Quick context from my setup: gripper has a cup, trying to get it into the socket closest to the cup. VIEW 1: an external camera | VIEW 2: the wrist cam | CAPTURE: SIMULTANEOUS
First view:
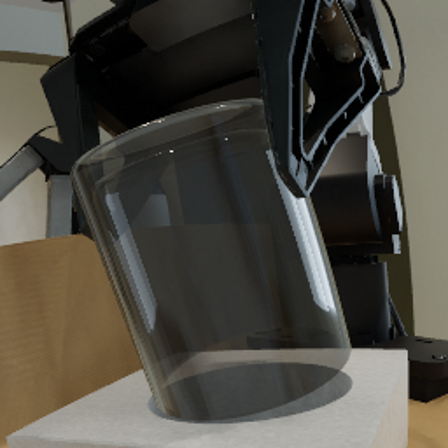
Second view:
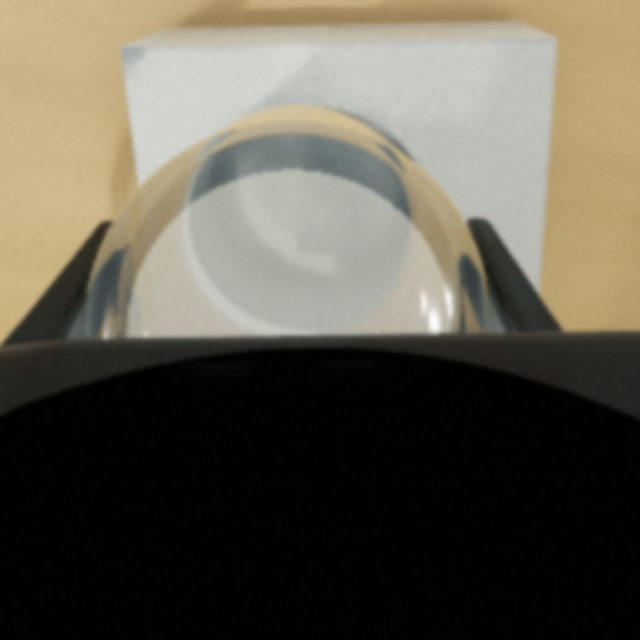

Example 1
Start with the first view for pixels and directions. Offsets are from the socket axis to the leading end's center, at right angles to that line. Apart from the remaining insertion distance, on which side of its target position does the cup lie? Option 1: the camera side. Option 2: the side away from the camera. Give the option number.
1
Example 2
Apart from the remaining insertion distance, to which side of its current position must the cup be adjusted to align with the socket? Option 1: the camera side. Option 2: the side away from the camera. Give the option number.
2
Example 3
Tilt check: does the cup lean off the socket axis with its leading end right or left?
right
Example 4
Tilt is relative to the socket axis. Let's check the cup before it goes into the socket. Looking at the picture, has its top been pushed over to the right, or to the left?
Left
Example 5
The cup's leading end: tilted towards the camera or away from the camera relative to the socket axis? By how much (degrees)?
away, 10 degrees
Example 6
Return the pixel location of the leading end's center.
[250, 365]
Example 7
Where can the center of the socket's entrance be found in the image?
[249, 387]
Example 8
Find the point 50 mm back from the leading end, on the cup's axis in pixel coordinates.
[206, 230]
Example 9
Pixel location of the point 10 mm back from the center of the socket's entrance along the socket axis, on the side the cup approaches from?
[246, 361]
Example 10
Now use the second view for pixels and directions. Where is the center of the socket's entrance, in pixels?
[311, 224]
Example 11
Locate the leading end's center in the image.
[298, 227]
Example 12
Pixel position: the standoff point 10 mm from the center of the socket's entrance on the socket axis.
[309, 238]
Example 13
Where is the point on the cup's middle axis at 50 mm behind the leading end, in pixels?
[295, 271]
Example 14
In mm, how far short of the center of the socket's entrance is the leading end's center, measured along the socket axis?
9.4 mm
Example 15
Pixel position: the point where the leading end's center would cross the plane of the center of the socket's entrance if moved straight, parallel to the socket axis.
[300, 214]
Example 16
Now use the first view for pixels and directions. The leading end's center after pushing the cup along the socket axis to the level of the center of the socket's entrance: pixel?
[253, 390]
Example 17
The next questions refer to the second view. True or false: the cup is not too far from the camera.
True
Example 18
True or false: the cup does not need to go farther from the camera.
False
